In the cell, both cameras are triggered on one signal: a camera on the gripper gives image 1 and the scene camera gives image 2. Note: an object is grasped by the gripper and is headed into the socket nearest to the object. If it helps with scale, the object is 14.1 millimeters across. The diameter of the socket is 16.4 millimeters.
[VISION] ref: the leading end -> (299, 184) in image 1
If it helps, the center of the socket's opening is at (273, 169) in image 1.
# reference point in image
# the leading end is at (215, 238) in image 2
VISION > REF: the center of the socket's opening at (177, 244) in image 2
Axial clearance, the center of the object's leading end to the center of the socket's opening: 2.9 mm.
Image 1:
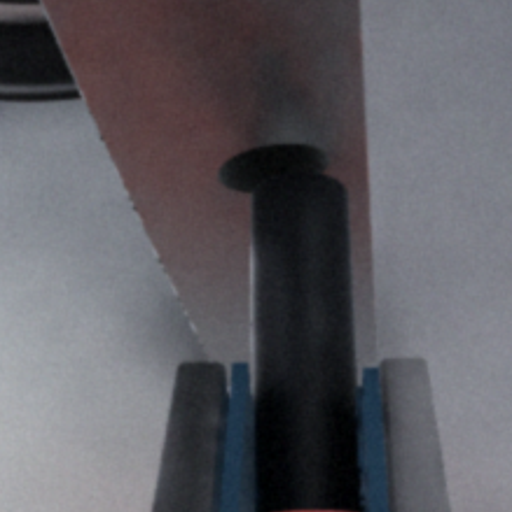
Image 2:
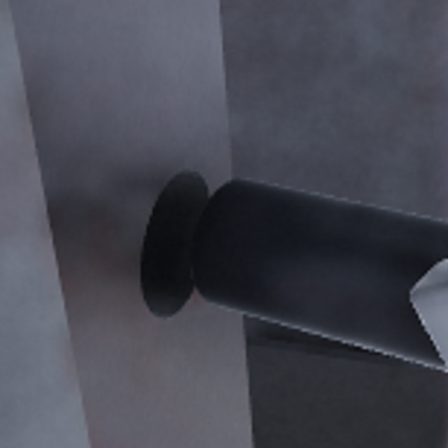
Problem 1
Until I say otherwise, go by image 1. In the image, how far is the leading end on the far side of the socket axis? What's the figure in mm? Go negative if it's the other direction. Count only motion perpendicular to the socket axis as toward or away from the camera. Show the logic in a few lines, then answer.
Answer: Image 1: leading end at (299, 184), socket at (273, 169)
Image 2: leading end at (215, 238), socket at (177, 244)
Let g be the gap along the axis, d the offset away from image 1's camera, and s the offset to the right in image 1
s ≈ 3.3 mm
In image 1 it looks 2.9 mm out along the axis: 0.9 g + 0.43 d = 2.9
In image 2 it looks -1.5 mm across the axis (down is positive): 0.79 d - 0.61 s = -1.5
Solving: g = 2.9 mm, d = 0.6 mm
Answer: 0.6
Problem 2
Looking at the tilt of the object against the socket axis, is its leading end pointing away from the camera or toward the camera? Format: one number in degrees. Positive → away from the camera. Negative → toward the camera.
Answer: 3
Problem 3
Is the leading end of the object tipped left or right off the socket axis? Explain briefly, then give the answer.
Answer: Leading end at (299, 184)
30 mm back along its center line: (305, 376)
If it were straight, that would be at (336, 376)
The difference has a component of 30.5 px left
At about 7.47 px/mm, that's 30.5 / 7.47 = 4.1 mm
Its tail end leans asin(4.1 / 30) = 8° that way, so its leading end points right
Answer: right
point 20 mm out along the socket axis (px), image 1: (295, 294)
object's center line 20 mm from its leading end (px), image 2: (380, 279)
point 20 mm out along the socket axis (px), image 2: (353, 281)
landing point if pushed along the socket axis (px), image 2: (191, 233)
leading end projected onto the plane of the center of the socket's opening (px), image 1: (296, 167)
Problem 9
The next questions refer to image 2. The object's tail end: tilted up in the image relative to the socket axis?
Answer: no
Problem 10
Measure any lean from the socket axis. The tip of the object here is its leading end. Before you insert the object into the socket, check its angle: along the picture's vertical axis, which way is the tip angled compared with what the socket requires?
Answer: Up
